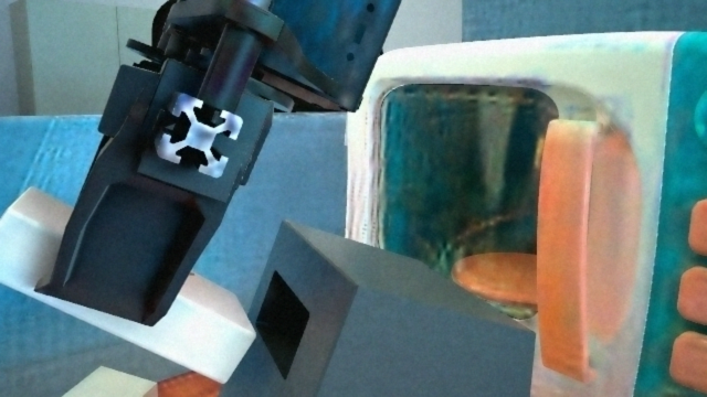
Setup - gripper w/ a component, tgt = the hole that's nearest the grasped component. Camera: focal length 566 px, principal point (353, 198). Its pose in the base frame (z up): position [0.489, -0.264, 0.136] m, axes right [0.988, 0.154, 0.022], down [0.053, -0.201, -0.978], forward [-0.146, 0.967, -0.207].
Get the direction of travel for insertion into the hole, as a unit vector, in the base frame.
[0.80, 0.48, -0.36]
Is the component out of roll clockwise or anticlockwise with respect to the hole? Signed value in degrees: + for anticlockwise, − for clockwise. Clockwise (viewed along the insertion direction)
1
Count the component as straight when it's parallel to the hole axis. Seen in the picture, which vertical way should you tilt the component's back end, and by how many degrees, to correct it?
Down, 14°
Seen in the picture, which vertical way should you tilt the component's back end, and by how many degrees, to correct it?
Down, 14°
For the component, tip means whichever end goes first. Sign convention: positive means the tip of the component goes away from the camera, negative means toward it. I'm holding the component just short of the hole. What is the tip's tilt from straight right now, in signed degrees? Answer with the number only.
4
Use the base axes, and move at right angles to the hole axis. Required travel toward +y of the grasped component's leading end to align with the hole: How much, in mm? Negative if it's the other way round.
-7.2
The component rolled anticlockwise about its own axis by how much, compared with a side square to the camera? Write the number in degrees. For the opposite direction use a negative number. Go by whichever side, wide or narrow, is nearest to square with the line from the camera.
-15
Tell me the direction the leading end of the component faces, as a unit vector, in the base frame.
[0.72, 0.40, -0.57]
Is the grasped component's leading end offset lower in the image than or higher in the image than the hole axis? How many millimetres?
6.5 mm lower
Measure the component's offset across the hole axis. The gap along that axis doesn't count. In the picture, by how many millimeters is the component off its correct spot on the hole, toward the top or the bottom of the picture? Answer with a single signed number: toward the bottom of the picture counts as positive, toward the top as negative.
+6.5 mm
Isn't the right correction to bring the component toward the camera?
Yes
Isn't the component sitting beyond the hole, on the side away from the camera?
Yes
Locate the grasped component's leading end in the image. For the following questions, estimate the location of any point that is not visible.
(232, 336)
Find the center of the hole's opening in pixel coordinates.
(279, 319)
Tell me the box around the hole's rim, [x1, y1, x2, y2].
[254, 268, 310, 381]
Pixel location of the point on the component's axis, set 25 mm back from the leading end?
(146, 293)
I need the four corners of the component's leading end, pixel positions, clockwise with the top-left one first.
(237, 294), (259, 335), (225, 387), (209, 336)
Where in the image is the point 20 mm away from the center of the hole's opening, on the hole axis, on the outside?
(201, 302)
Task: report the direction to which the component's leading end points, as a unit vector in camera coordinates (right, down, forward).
[0.76, 0.52, 0.40]
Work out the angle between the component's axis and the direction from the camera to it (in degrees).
70
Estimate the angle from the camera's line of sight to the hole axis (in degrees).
69
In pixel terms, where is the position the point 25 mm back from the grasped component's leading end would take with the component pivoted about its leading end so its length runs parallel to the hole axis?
(134, 316)
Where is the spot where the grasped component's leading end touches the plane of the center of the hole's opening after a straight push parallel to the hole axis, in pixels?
(255, 341)
